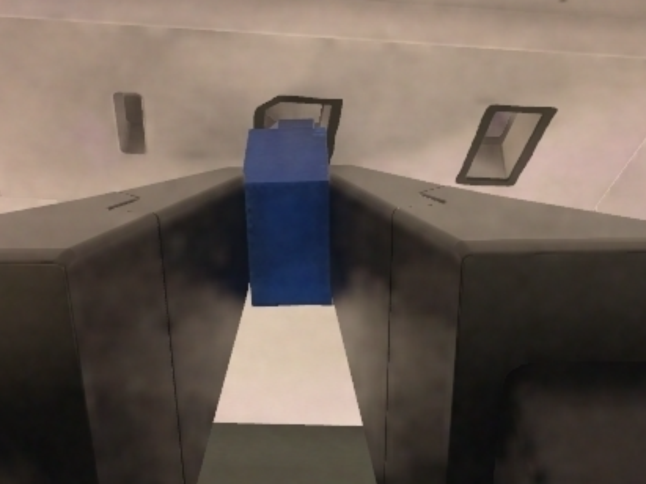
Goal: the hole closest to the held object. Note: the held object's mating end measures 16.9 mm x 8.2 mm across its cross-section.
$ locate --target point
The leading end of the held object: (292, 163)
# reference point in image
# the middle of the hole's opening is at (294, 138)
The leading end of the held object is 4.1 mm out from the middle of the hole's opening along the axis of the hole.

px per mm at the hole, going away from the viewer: 3.4
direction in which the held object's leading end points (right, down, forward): [0.00, -0.44, 0.90]
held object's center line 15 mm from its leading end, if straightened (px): (291, 240)
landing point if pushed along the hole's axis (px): (292, 144)
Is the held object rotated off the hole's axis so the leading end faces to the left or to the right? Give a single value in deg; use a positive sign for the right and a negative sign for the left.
1
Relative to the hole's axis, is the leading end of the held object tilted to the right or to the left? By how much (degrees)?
1 degree right
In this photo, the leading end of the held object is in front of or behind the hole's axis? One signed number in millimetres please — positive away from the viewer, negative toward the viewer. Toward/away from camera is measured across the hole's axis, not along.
2
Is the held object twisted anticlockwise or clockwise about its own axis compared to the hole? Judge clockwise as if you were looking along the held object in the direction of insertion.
anticlockwise
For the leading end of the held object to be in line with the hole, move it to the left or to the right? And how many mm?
0 mm
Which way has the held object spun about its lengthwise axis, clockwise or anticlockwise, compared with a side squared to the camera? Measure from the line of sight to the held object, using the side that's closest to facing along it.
anticlockwise
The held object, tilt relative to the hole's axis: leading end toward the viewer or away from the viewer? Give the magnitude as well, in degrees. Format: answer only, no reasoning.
28 degrees away
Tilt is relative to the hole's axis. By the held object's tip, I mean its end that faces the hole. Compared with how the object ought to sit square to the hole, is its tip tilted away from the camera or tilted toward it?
Away from the camera
